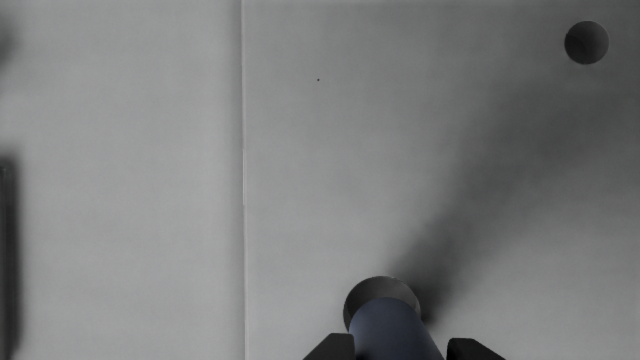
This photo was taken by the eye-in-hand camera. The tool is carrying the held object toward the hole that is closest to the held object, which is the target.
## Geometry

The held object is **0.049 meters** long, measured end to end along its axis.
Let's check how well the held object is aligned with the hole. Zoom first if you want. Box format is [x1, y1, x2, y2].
[330, 220, 470, 360]
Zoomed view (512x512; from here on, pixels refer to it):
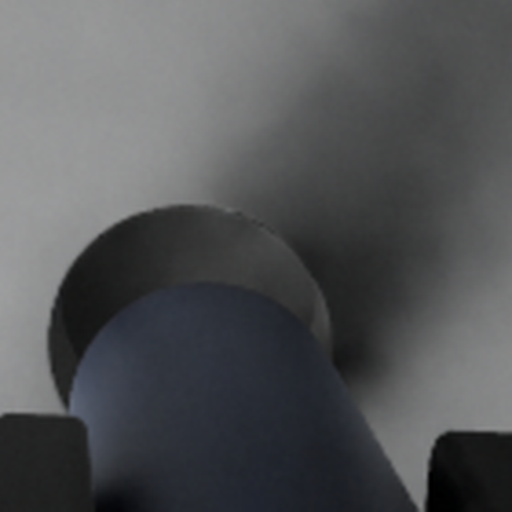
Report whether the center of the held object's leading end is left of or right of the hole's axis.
right
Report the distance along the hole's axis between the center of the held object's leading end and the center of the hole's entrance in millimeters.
Can't tell exactly when looking along the axis: about 0 to 9 mm. A side view would settle it.
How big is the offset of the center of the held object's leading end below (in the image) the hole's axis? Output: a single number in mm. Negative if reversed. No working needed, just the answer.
3.1
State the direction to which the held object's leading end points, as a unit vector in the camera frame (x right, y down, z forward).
[0.02, 0.00, 1.00]
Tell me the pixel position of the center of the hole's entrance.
[189, 344]
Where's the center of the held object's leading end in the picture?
[205, 416]
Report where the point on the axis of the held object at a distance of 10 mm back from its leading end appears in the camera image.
[220, 461]
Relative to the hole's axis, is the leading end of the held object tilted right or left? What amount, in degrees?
4° left
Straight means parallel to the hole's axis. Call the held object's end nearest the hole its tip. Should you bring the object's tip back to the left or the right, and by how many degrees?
The right, 4°
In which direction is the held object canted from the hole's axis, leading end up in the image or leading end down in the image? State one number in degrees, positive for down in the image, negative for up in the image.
1
